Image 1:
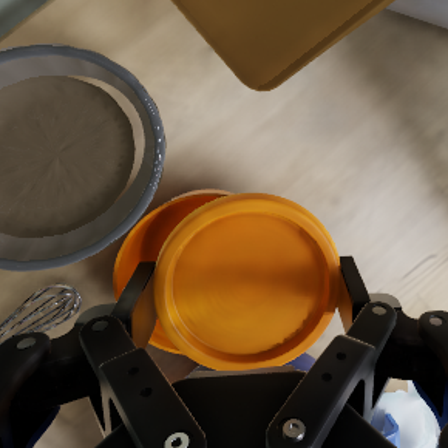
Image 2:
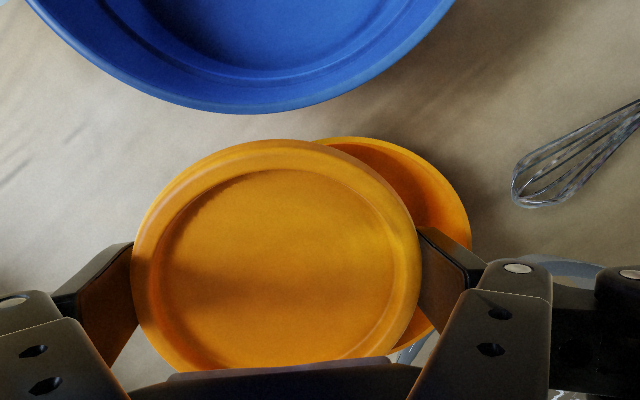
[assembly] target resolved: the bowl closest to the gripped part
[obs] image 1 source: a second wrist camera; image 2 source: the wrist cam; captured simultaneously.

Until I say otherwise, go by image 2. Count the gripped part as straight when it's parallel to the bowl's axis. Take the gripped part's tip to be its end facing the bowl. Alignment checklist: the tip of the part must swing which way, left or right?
right
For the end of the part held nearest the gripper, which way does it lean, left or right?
right
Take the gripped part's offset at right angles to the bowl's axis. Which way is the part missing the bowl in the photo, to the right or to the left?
It's missing it to the left.
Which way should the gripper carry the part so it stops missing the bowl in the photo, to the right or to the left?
It should carry it to the right.
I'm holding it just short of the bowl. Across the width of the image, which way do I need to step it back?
To the right.
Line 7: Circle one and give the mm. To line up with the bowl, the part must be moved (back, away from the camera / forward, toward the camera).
Forward, toward the camera, 1 mm
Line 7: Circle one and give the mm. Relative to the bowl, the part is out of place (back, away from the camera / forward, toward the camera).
Back, away from the camera, 1 mm
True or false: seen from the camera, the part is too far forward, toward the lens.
False
